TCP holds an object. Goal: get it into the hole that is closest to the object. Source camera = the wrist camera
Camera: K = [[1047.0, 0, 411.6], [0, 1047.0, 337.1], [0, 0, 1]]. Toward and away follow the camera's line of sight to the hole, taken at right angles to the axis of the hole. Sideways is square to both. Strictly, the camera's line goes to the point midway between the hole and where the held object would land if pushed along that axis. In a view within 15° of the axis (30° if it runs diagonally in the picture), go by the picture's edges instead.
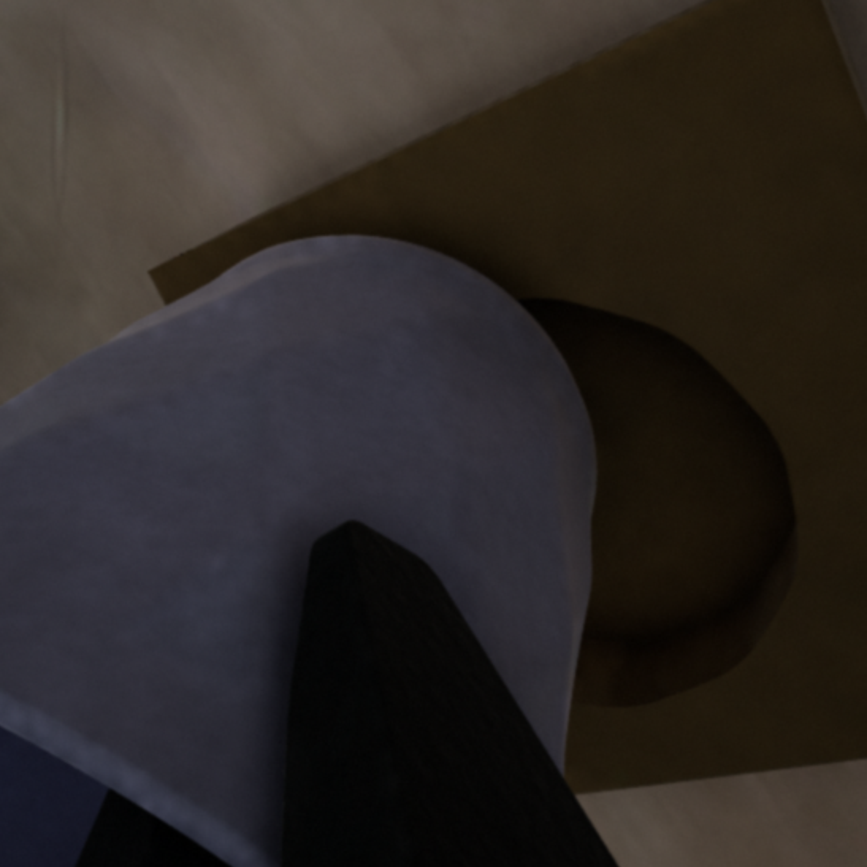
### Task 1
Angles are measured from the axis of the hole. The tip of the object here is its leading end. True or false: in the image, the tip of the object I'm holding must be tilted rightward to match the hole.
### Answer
True
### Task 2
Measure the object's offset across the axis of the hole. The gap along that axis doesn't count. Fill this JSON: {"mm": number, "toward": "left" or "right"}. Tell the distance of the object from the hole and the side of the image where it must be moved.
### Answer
{"mm": 30.4, "toward": "right"}
